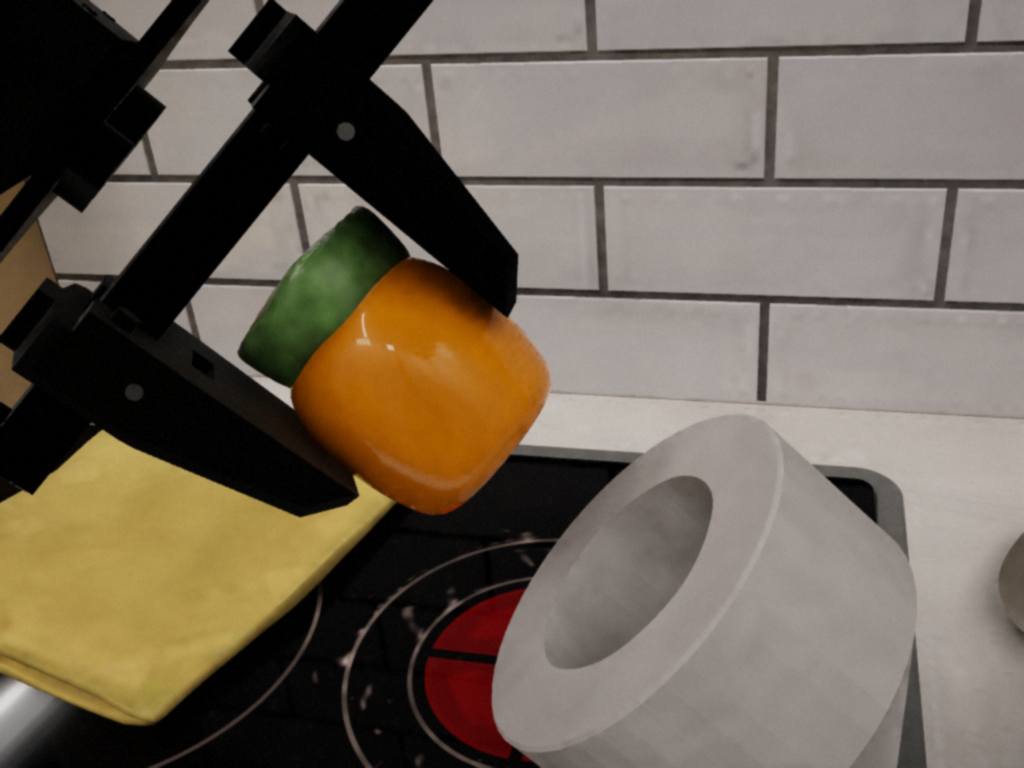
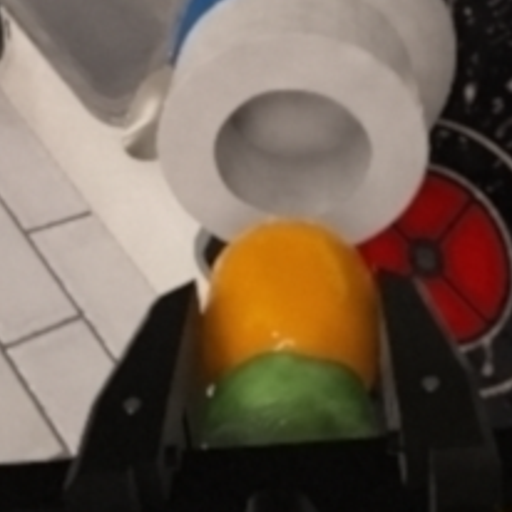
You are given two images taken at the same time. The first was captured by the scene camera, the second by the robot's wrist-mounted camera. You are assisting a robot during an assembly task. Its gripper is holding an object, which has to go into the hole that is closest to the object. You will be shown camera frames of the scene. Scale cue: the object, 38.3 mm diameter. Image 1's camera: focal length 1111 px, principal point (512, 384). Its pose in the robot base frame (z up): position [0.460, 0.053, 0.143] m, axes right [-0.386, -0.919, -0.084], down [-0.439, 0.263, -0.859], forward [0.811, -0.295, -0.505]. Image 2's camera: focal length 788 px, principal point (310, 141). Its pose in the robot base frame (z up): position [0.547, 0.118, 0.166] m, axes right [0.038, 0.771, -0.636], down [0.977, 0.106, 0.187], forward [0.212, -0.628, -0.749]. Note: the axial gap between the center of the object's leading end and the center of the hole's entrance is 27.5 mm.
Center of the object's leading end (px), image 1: (500, 453)
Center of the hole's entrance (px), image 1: (624, 569)
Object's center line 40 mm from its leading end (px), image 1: (324, 302)
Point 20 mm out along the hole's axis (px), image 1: (539, 498)
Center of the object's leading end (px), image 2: (292, 258)
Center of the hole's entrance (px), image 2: (292, 156)
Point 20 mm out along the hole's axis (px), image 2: (291, 205)
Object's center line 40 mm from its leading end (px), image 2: (290, 416)
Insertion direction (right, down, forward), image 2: [0.00, -0.56, 0.83]
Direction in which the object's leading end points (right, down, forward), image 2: [-0.01, -0.67, 0.74]
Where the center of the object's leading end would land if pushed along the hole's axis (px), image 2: (294, 187)
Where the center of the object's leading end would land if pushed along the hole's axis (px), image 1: (612, 547)
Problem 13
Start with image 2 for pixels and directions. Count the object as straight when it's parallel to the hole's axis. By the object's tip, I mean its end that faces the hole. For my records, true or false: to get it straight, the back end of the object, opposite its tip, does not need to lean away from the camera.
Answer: True
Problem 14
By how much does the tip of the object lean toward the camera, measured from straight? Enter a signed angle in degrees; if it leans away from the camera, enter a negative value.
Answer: 8°
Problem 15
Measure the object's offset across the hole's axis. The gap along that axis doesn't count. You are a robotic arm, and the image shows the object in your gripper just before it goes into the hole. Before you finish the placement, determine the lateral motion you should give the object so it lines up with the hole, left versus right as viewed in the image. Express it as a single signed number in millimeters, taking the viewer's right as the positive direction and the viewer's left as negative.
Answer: -0.7 mm
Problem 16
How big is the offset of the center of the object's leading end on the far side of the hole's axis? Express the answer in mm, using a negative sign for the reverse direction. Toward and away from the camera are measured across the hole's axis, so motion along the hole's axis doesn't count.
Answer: 10.1
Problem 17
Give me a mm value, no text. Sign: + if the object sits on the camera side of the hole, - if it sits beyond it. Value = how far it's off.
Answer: -10.1
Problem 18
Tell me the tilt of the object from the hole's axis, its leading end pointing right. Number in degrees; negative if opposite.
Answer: -1
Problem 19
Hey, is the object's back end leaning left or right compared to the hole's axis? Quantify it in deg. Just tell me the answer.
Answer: Right, 1°
